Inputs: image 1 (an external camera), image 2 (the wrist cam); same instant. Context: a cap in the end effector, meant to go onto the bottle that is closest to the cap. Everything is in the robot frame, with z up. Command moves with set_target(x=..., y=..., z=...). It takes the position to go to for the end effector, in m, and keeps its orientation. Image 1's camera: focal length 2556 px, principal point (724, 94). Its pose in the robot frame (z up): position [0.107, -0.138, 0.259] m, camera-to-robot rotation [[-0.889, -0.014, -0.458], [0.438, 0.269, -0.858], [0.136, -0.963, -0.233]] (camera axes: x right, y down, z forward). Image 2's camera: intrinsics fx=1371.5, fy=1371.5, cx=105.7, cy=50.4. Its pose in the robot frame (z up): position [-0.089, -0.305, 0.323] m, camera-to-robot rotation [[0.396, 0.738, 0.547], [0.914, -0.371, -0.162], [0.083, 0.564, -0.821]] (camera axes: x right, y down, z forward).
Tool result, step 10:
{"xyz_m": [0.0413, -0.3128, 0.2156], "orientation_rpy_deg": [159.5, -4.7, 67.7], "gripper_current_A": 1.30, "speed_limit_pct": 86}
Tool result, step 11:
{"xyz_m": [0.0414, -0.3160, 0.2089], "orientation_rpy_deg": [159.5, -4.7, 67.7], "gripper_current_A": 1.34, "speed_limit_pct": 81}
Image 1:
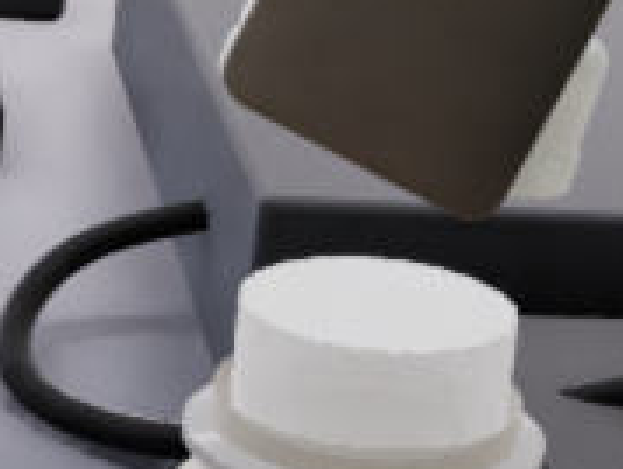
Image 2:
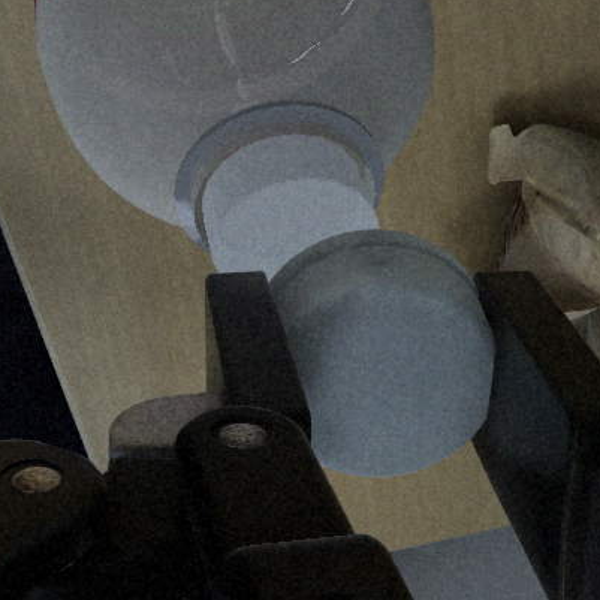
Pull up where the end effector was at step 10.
[0.0413, -0.3128, 0.2156]

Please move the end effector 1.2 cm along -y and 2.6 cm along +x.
set_target(x=0.0674, y=-0.3280, z=0.2089)
